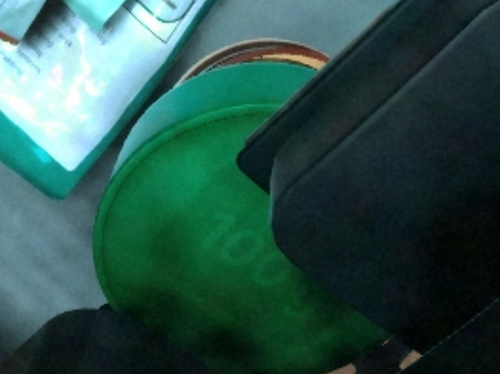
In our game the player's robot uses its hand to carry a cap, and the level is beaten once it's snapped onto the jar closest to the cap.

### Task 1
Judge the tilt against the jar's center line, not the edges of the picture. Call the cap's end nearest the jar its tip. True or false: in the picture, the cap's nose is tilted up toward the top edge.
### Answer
True
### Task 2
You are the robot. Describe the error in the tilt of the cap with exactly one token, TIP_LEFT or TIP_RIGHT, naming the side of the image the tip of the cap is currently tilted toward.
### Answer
TIP_RIGHT
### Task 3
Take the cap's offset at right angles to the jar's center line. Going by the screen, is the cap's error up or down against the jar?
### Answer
The error is down on the screen.
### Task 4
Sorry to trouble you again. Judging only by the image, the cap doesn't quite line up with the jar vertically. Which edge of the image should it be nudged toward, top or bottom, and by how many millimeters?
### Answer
Top, 7 mm
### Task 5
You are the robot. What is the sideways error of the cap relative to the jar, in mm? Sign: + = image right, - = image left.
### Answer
-6 mm
